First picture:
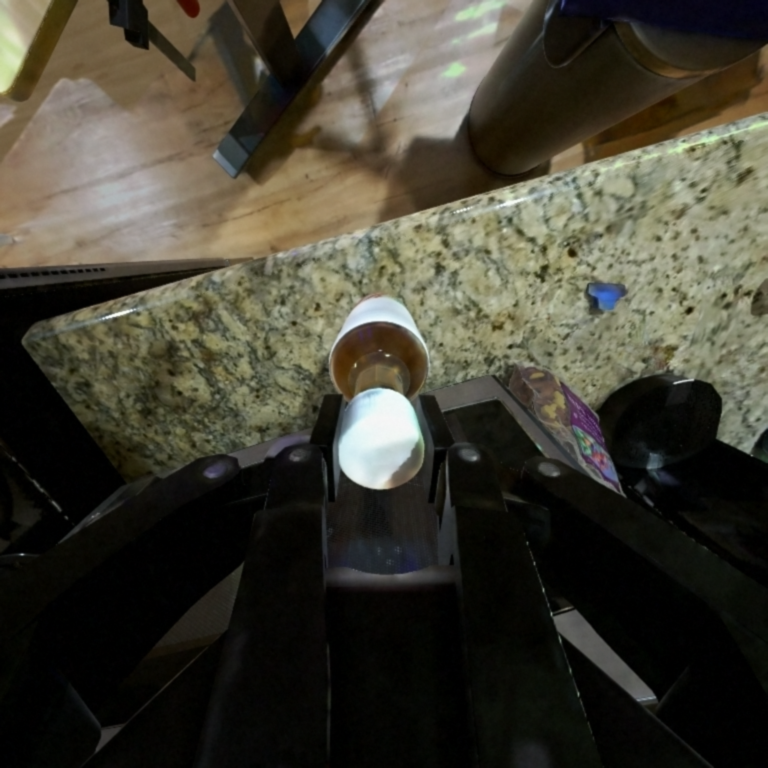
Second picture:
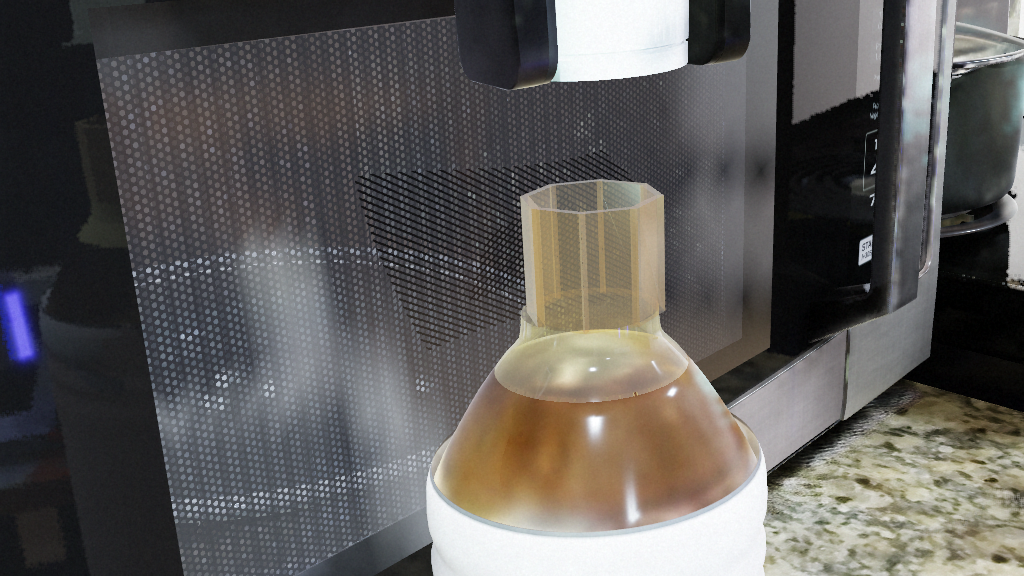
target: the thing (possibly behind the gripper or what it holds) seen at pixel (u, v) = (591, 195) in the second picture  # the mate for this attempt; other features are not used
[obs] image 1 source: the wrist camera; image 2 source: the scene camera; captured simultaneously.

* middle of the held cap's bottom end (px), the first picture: [379, 422]
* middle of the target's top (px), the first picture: [378, 404]
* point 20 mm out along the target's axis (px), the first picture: [378, 425]
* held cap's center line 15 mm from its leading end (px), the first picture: [380, 442]
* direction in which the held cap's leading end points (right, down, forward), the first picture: [-0.03, -0.39, 0.92]
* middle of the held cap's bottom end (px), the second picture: [595, 67]
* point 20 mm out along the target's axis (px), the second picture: [587, 81]
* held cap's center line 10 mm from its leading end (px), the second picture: [592, 5]
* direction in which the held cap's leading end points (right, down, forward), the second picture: [0.07, 0.94, 0.33]
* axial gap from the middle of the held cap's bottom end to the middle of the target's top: 22.6 mm
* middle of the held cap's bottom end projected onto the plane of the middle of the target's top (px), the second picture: [599, 199]
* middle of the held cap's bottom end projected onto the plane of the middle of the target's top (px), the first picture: [379, 397]
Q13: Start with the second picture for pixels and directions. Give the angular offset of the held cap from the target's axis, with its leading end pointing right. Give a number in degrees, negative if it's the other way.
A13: 0
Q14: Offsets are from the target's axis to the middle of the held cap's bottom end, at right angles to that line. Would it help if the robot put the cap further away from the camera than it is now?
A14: Yes
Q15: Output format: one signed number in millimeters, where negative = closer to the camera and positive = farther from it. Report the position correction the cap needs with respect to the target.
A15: 3.0
